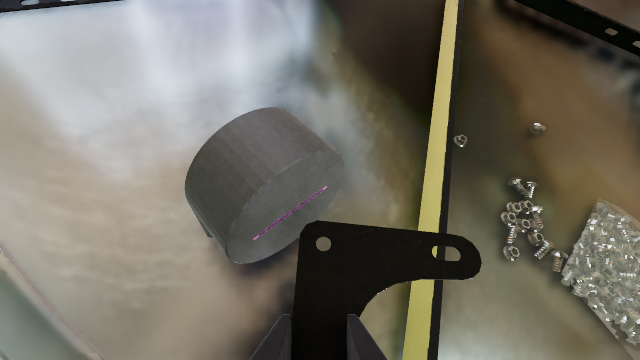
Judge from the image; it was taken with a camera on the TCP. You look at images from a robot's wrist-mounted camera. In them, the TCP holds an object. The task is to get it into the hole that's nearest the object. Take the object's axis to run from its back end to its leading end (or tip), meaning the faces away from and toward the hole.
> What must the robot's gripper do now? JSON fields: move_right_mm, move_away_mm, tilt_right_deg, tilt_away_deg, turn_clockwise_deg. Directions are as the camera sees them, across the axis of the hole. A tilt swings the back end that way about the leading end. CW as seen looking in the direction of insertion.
{"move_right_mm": -0.3, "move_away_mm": 0.5, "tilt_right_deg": 1, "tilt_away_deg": 0, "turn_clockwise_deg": 0}
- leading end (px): (306, 224)
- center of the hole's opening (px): (292, 210)
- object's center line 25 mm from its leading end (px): (345, 268)
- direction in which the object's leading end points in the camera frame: [-0.65, -0.64, 0.40]
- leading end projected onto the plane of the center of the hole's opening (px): (292, 210)
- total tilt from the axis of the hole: 1°
